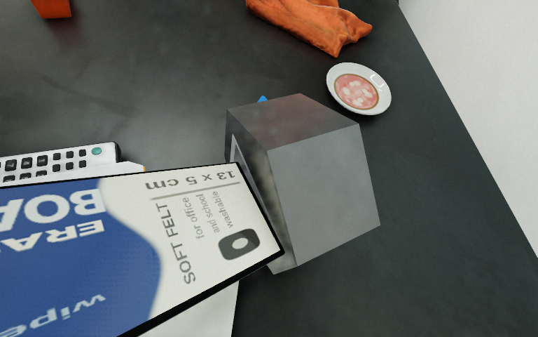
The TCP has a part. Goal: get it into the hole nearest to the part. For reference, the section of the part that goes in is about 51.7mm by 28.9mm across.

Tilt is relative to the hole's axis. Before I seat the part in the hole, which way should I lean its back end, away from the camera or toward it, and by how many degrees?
Away from the camera, by 28 degrees.
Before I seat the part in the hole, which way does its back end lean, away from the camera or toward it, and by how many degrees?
Toward the camera, by 28 degrees.
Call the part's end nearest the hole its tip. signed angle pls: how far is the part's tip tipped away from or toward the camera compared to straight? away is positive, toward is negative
+28°
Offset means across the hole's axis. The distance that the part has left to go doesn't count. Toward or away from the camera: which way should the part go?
Away from the camera
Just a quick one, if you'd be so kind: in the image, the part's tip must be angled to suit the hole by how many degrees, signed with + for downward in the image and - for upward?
-3°
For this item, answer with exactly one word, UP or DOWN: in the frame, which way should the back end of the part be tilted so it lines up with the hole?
DOWN
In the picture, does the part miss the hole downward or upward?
It misses downward in the picture.
